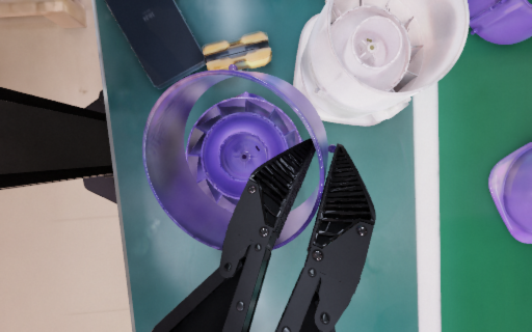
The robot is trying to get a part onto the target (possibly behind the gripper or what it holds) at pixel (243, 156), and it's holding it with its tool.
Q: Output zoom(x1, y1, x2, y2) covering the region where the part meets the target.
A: zoom(120, 30, 380, 290)
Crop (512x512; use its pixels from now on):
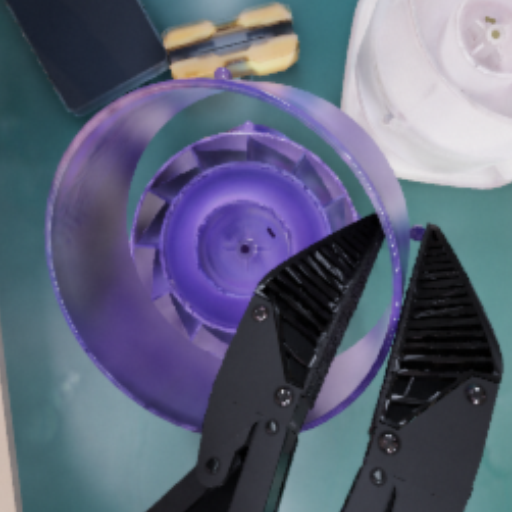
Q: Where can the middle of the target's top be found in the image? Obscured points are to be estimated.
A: [243, 249]
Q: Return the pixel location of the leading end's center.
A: [254, 245]
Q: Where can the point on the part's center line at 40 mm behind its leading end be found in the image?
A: [217, 276]
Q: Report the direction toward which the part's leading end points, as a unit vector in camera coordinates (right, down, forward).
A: [0.23, -0.31, 0.92]
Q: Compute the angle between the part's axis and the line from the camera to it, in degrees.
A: 24 deg
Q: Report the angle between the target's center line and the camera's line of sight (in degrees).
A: 5 deg
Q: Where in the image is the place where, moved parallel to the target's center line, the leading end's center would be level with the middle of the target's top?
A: [258, 244]
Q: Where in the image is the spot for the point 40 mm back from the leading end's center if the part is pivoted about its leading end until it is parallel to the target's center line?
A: [247, 246]
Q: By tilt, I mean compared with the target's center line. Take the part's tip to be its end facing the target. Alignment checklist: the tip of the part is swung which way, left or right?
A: right
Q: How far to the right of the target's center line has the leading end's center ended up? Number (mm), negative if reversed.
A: +7
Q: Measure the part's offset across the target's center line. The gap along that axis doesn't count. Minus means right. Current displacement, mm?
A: -7 mm
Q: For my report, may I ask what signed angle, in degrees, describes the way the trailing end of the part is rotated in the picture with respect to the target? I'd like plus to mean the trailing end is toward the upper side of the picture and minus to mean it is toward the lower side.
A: -15°
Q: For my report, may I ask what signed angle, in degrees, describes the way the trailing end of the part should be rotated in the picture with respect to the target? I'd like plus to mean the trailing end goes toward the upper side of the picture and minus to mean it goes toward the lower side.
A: +15°
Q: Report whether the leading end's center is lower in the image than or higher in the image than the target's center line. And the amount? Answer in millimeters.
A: Higher, 2 mm
